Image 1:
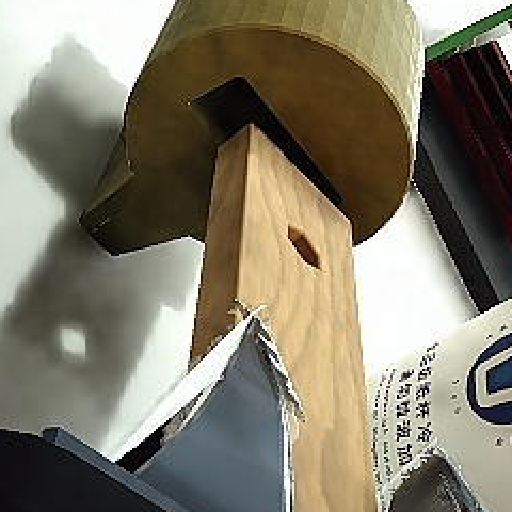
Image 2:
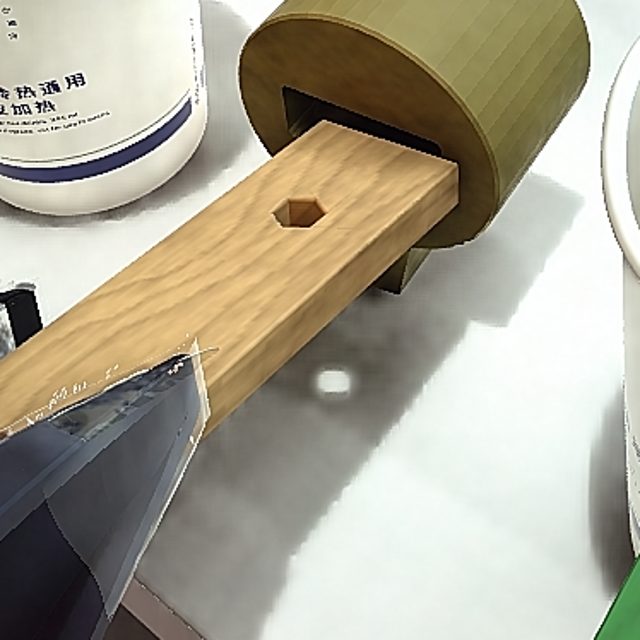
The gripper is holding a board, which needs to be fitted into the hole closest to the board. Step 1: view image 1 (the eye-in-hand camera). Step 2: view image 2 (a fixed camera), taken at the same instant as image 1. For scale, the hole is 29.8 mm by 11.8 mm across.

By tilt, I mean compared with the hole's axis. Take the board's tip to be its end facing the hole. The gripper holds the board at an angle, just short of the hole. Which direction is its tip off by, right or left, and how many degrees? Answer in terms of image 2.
Right, 8.7 degrees
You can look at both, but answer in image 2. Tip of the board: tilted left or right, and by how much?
Right by 8.7°
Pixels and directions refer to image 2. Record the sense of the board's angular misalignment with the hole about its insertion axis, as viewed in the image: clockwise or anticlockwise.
anticlockwise
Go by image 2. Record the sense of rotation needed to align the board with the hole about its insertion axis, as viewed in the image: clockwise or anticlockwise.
clockwise
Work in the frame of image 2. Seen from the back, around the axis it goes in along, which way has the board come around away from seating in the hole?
Counterclockwise
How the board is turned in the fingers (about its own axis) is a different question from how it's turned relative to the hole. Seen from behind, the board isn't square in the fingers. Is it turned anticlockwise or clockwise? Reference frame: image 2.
clockwise
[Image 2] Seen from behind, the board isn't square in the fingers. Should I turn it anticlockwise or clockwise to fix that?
anticlockwise
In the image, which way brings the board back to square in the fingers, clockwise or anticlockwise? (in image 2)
anticlockwise
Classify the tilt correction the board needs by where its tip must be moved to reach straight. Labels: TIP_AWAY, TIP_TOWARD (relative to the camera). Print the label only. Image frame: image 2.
TIP_TOWARD
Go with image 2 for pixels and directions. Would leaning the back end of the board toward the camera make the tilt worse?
Yes
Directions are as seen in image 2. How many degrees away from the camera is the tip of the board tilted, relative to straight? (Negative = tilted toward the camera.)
9.8°
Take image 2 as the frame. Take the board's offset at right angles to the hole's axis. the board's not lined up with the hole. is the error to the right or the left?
to the right
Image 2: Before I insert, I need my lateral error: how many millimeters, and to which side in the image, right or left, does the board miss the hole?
5.7 mm, right
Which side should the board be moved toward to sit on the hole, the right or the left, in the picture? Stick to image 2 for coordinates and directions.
left
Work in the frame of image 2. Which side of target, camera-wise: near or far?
Near.
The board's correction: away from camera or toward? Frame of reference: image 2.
Away from the camera.
